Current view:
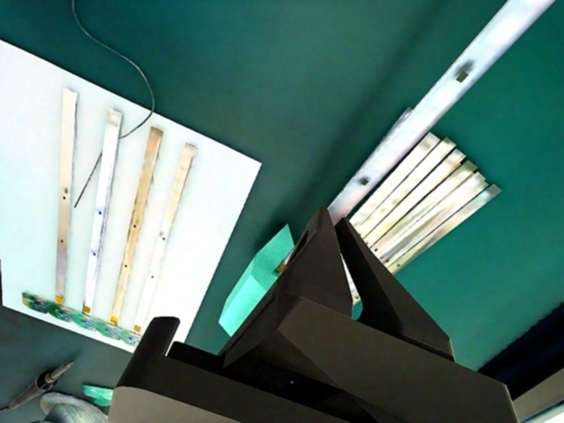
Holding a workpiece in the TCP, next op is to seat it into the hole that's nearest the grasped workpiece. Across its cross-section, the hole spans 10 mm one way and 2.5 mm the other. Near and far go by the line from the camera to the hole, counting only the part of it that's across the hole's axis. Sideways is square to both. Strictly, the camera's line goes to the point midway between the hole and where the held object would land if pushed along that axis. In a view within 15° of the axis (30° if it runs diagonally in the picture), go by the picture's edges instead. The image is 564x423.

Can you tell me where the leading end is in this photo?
(280, 273)

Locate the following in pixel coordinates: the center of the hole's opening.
(278, 275)

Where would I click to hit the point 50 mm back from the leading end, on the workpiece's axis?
(316, 233)

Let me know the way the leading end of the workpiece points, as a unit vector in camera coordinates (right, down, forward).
[-0.39, 0.56, 0.73]

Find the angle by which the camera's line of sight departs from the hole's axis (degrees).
51 degrees

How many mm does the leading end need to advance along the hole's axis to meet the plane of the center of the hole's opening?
2.2 mm

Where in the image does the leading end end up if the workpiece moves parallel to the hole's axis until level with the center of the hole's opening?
(278, 275)

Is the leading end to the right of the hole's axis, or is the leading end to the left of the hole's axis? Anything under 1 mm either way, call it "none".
none

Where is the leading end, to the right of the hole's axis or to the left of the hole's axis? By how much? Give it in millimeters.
Left, 0.2 mm

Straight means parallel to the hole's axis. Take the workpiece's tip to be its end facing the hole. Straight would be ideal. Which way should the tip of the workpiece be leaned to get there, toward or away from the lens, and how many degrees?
Toward the lens, 18°

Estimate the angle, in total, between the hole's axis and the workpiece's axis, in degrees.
18 degrees
